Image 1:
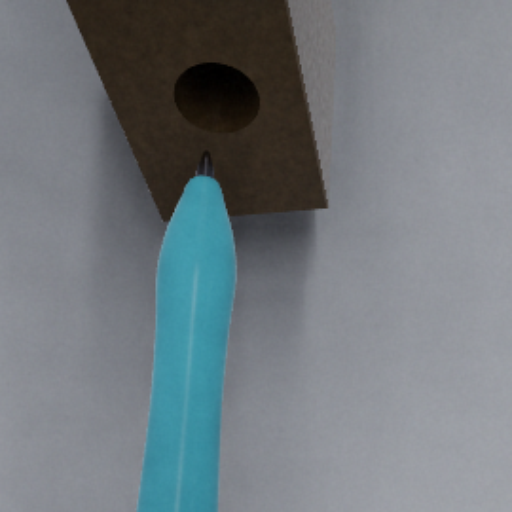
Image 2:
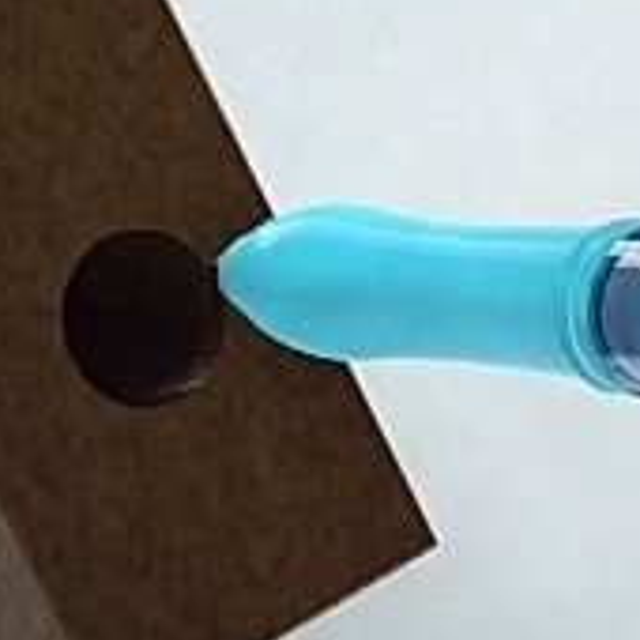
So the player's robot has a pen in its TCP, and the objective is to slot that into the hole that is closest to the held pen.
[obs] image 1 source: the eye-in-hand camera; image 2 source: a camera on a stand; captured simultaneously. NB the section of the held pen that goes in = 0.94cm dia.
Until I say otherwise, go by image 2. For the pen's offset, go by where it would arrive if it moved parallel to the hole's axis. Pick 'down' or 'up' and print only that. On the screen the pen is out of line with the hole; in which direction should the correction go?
down

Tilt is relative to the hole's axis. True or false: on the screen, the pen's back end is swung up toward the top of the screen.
False
